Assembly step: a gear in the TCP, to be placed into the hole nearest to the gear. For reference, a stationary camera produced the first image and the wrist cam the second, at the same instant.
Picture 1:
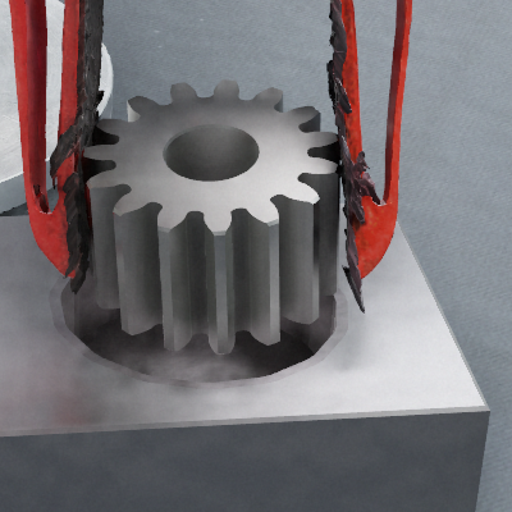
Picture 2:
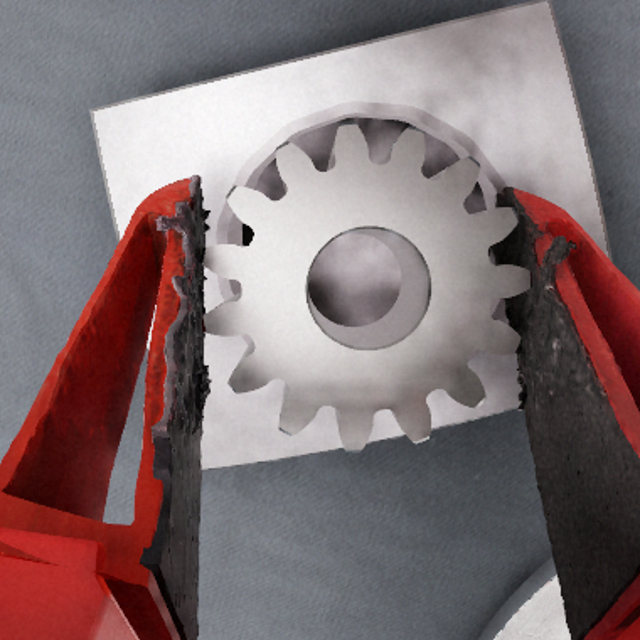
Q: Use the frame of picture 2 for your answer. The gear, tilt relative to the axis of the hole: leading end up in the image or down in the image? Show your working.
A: Leading end at (354, 280)
20 mm back along its center line: (365, 286)
If it were straight, that would be at (354, 308)
The difference has a component of 21.8 px up in the image
At about 7.35 px/mm, that's 21.8 / 7.35 = 3.0 mm
Its rear end leans asin(3.0 / 20) = 9° that way, so its leading end points down in the image
Answer: down
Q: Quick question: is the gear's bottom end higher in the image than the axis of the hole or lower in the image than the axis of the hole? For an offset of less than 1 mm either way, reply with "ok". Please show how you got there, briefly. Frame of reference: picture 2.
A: Leading end at (354, 280), hole at (368, 255)
Gap along the axis ≈ 4.4 mm
Pushed straight in, it lands at (354, 275)
Its miss has a component of 20.0 px down in the image
Scale that way ≈ 5.91 px/mm
Offset = 20.0 / 5.91 = 3.4 mm
Answer: lower
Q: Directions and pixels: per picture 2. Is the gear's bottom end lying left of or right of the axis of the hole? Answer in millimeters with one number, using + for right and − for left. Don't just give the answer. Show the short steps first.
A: Leading end at (354, 280), hole at (368, 255)
Gap along the axis ≈ 4.4 mm
Pushed straight in, it lands at (354, 275)
Its miss has a component of 13.9 px left
Scale that way ≈ 6.06 px/mm
Offset = 13.9 / 6.06 = 2.3 mm
Answer: -2.3
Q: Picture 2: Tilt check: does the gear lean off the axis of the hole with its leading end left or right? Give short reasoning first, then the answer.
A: Leading end at (354, 280)
20 mm back along its center line: (365, 286)
If it were straight, that would be at (354, 308)
The difference has a component of 10.9 px right
At about 7.64 px/mm, that's 10.9 / 7.64 = 1.4 mm
Its rear end leans asin(1.4 / 20) = 4° that way, so its leading end points left
Answer: left
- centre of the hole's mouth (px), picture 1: (199, 305)
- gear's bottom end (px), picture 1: (215, 273)
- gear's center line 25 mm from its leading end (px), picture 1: (211, 154)
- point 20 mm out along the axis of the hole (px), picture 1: (205, 202)
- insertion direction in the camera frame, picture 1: [-0.04, 0.83, 0.56]
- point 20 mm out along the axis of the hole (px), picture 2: (371, 277)
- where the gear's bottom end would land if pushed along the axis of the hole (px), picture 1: (213, 295)
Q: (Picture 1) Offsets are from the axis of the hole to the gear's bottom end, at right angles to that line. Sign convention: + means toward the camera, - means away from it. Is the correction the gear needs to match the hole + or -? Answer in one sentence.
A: The correction is +.
